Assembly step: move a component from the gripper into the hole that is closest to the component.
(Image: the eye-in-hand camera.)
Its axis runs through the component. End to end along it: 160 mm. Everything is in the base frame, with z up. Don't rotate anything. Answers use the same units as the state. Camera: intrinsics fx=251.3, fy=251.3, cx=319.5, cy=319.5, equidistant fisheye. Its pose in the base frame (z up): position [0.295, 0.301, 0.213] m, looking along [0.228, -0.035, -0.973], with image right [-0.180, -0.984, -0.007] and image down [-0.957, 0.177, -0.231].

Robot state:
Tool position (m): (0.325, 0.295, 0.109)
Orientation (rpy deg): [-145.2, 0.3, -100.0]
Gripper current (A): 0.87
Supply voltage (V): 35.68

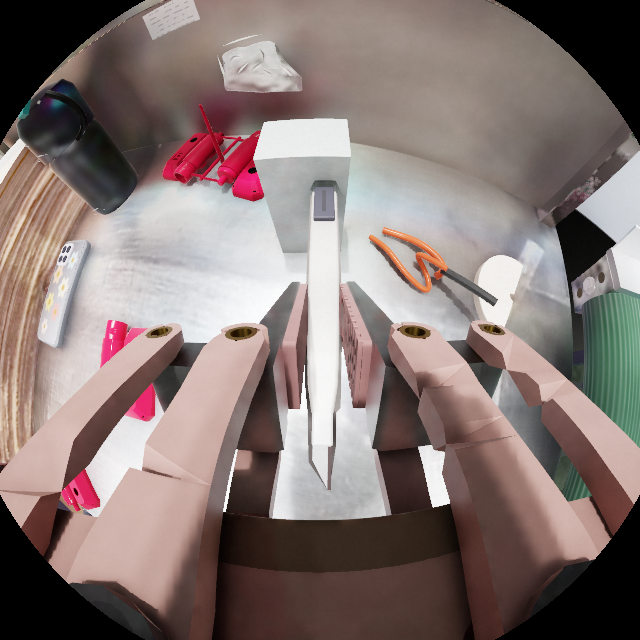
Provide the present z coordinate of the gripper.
0.109

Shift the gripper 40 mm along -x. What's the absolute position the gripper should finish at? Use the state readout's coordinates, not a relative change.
(0.285, 0.295, 0.109)

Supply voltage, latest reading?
35.68 V
